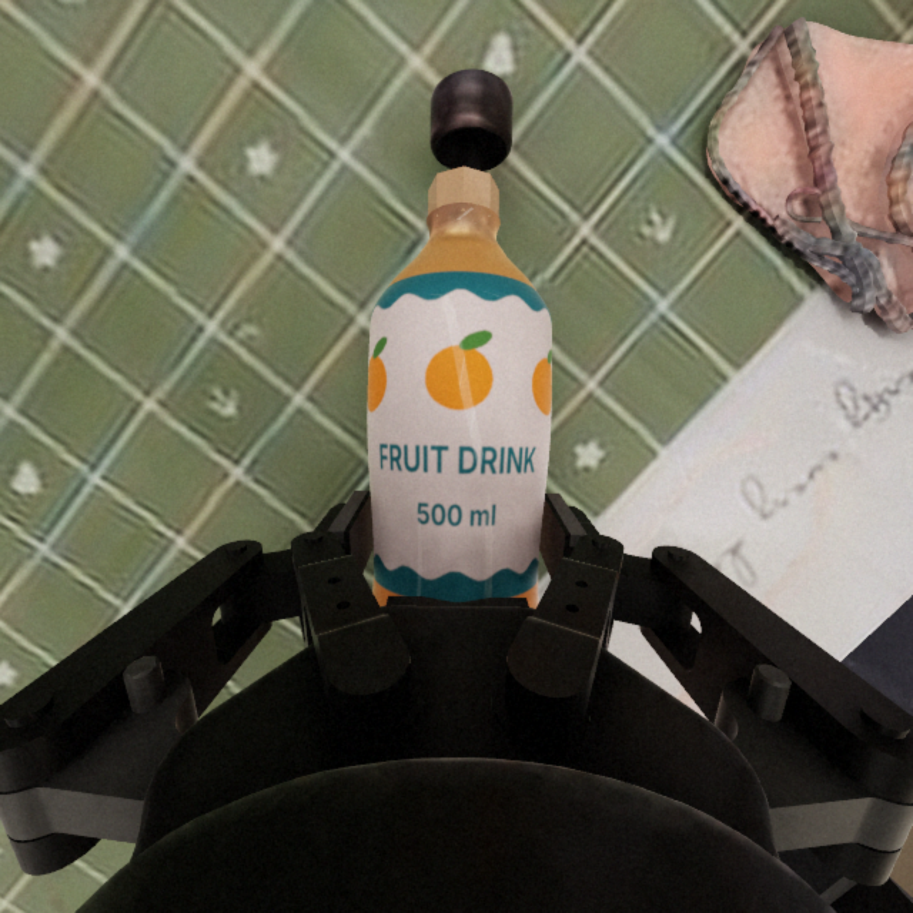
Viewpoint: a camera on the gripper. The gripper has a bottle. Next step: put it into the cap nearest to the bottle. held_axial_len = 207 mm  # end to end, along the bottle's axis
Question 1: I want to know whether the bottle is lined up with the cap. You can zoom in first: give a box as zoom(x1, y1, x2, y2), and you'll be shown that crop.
zoom(190, 10, 670, 490)
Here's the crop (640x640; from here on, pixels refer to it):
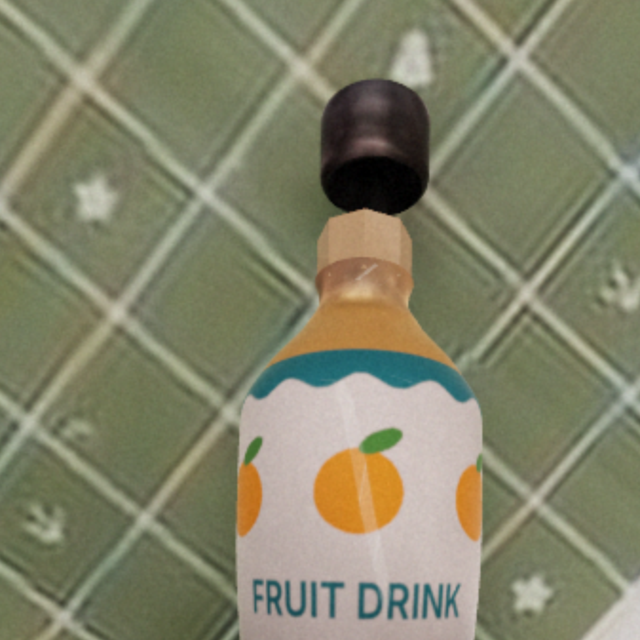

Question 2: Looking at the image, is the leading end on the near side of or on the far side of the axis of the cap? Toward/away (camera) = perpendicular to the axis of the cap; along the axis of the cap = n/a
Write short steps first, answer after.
Leading end at [364, 240], cap at [374, 189]
Gap along the axis ≈ 17.2 mm
Pushed straight in, it lands at [366, 168]
Its miss has a component of 20.6 px to the near side
Scale that way ≈ 2.39 px/mm
Offset = 20.6 / 2.39 = 8.6 mm
Final answer: near side

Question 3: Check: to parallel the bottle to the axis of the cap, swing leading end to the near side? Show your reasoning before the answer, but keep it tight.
If it were straight, the bottle would be seen about 64° from end-on
It's seen about 59° from end-on
Its tail end leans 64 - 59 = 5° to the near side, so its leading end points to the far side
Final answer: yes

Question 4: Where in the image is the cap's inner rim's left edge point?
[326, 188]

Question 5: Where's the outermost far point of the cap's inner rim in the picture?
[373, 216]

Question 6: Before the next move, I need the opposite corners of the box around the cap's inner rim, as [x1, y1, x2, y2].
[327, 157, 422, 216]

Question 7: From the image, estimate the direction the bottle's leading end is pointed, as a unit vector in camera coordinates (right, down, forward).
[0.02, -1.00, -0.04]

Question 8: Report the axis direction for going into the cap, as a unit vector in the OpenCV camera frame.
[0.02, -0.99, -0.14]

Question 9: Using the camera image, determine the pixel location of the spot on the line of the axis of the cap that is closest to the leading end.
[373, 256]
